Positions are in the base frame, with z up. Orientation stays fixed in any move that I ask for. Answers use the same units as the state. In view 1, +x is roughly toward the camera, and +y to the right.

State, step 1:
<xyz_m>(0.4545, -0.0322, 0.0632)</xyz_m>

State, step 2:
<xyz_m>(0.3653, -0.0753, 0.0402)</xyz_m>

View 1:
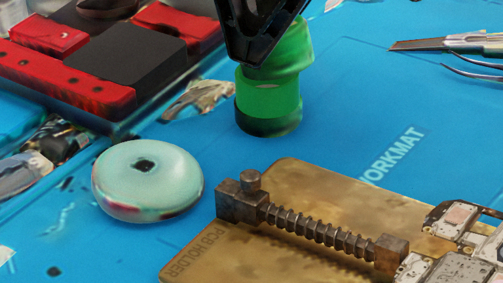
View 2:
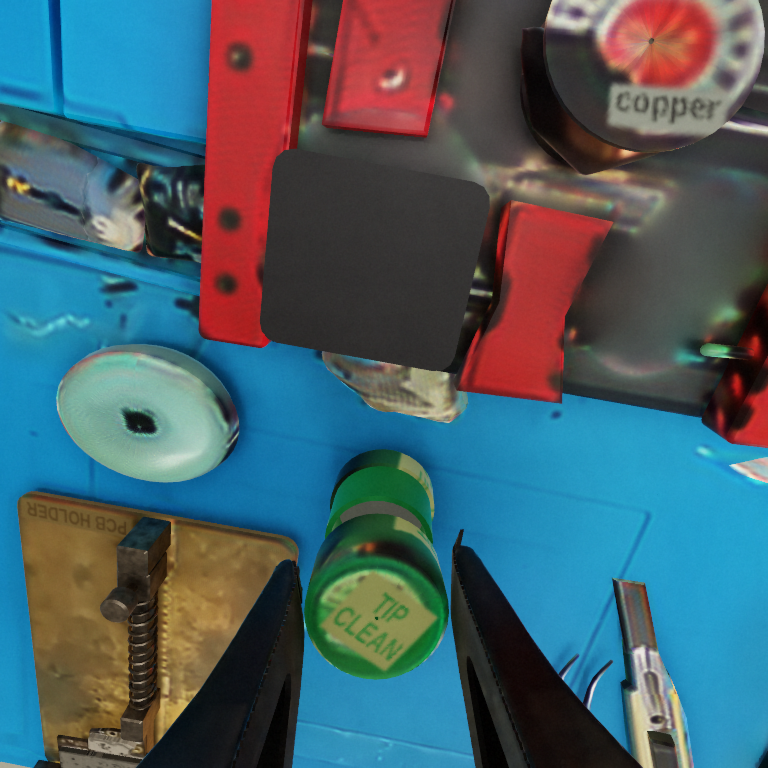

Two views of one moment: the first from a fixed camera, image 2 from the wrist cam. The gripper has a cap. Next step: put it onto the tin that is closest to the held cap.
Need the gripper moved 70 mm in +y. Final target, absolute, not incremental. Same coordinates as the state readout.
(0.3653, -0.0053, 0.0402)
